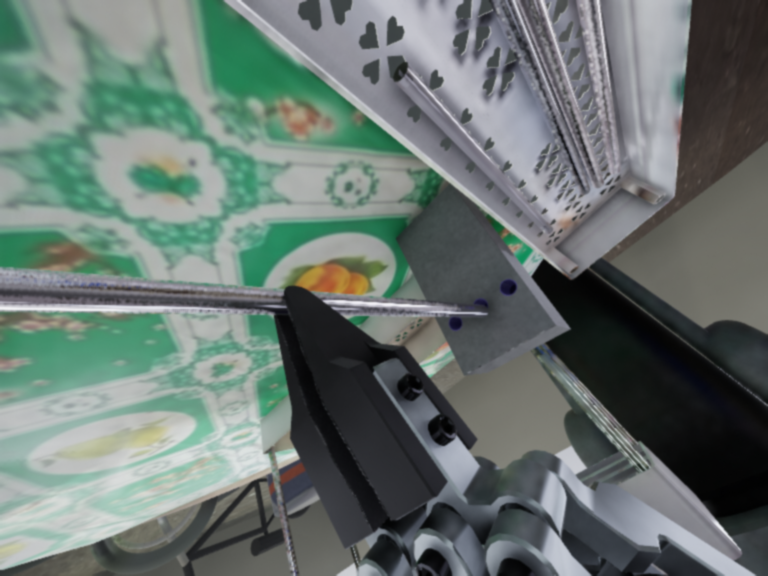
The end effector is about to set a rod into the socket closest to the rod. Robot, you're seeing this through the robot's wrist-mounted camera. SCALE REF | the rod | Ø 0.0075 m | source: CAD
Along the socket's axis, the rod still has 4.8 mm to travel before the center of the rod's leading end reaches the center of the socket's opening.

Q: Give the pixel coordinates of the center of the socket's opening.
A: (480, 306)

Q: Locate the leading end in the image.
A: (481, 311)

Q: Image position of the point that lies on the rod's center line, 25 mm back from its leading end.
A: (460, 310)

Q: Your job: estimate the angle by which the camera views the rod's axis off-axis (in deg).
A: 26

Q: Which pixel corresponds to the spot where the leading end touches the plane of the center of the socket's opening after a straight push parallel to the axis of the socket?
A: (485, 311)

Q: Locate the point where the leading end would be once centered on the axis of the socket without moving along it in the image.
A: (476, 305)

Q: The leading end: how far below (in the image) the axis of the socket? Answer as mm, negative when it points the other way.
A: 3

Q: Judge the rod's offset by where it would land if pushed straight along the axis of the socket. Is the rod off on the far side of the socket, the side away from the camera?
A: No

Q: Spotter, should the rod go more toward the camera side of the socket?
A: No

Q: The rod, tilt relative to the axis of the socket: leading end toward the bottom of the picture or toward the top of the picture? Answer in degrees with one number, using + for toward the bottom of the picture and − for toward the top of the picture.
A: -5

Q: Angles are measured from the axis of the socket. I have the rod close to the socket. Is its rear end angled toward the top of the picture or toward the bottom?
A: Bottom
